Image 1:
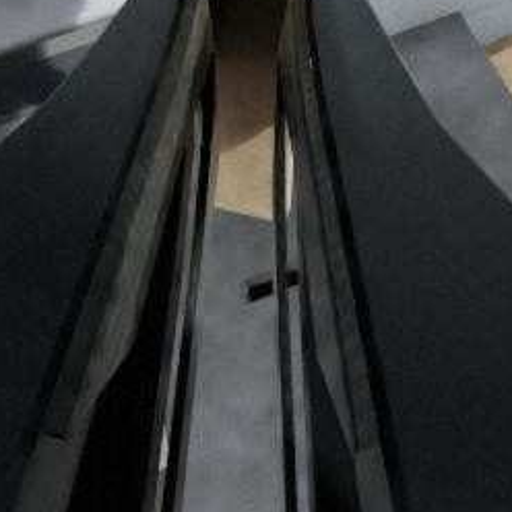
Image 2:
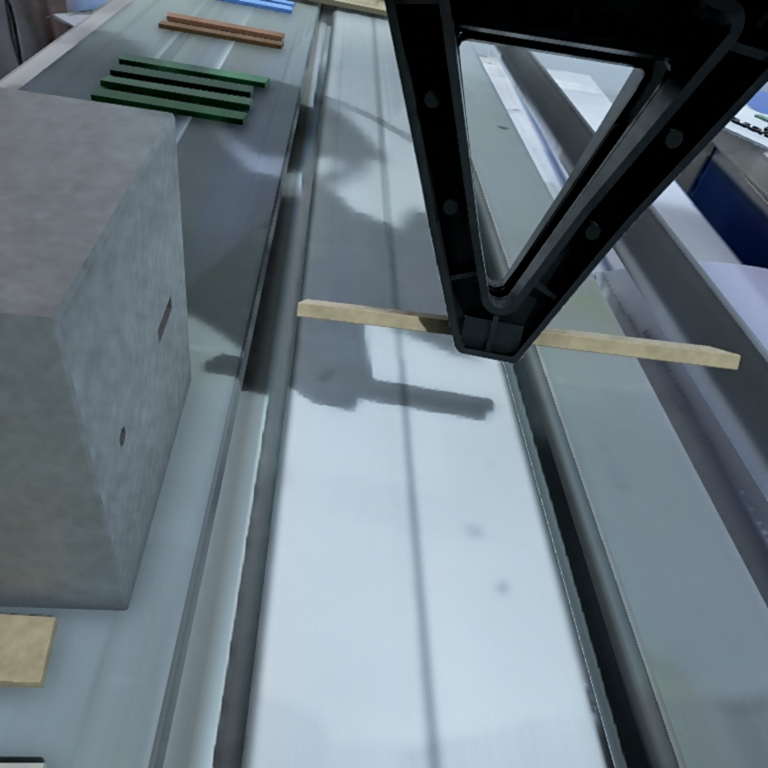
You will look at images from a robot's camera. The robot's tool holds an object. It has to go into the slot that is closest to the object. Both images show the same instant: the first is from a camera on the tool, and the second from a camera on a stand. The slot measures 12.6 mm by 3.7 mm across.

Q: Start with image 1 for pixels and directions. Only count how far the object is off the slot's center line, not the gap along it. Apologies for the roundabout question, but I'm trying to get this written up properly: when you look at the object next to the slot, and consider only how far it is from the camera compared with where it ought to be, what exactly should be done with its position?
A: Move it farther from the camera
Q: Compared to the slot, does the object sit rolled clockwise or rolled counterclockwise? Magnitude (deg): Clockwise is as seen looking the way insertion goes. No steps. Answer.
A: clockwise, 31 degrees
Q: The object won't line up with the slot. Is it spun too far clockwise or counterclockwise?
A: It's spun 31° too far clockwise.
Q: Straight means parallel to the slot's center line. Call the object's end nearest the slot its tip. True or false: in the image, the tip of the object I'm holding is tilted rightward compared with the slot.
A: False
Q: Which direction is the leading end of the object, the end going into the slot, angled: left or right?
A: left
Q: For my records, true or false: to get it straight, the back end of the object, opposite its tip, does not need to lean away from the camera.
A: False
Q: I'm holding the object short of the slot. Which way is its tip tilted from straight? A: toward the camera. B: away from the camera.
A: B
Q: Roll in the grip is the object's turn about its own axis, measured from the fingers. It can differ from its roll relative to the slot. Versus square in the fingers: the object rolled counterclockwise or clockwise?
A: clockwise
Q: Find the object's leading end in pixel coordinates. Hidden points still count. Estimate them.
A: (247, 205)
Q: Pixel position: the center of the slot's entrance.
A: (283, 277)
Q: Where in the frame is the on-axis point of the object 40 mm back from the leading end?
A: (243, 10)
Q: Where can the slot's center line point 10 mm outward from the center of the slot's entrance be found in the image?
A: (270, 241)
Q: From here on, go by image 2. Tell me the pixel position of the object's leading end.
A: (300, 307)
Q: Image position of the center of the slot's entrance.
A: (165, 319)
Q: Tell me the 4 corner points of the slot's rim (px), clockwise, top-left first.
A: (170, 295), (171, 308), (159, 343), (157, 329)
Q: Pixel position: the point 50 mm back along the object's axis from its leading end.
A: (527, 334)
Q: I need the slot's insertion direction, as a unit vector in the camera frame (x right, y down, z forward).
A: [-0.99, -0.09, -0.15]
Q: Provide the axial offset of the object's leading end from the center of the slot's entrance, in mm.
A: 29 mm
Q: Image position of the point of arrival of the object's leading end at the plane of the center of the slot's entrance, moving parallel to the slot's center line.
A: (163, 292)
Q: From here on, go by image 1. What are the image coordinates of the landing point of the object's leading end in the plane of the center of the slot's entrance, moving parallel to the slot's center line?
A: (289, 319)
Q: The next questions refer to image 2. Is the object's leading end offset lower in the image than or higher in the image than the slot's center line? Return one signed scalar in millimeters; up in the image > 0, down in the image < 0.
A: 6
